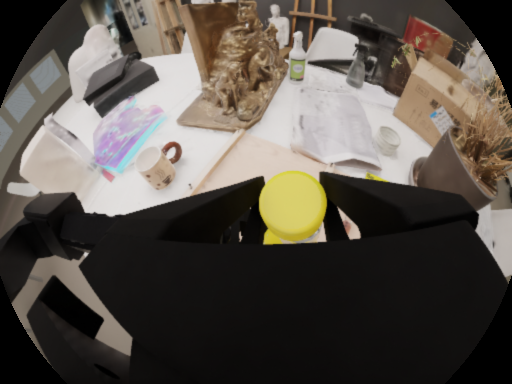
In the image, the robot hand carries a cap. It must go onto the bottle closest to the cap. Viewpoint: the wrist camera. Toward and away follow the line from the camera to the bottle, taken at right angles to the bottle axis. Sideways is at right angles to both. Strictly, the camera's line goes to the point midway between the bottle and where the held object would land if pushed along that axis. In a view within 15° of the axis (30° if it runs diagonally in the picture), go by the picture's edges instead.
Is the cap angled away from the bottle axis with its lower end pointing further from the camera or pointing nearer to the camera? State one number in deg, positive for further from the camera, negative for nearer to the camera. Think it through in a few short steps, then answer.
Lower end at [293, 211]
10 mm back along its center line: [293, 205]
If it were straight, that would be at [296, 202]
The difference has a component of 3.4 px nearer to the camera
At about 1.97 px/mm, that's 3.4 / 1.97 = 1.7 mm
Its rear end leans asin(1.7 / 10) = 10° that way, so its lower end points further from the camera
=> 10

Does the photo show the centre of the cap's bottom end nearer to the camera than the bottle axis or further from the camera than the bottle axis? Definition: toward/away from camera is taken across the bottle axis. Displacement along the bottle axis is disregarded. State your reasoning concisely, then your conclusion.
Lower end at [293, 211], bottle at [302, 220]
Gap along the axis ≈ 27.3 mm
Pushed straight on, it lands at [289, 226]
Its miss has a component of 11.4 px nearer to the camera
Scale that way ≈ 1.44 px/mm
Offset = 11.4 / 1.44 = 7.9 mm
=> Nearer
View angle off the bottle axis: 22°
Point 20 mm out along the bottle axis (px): [308, 208]
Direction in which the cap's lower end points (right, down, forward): [0.23, 0.35, 0.91]
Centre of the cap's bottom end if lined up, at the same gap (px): [310, 202]
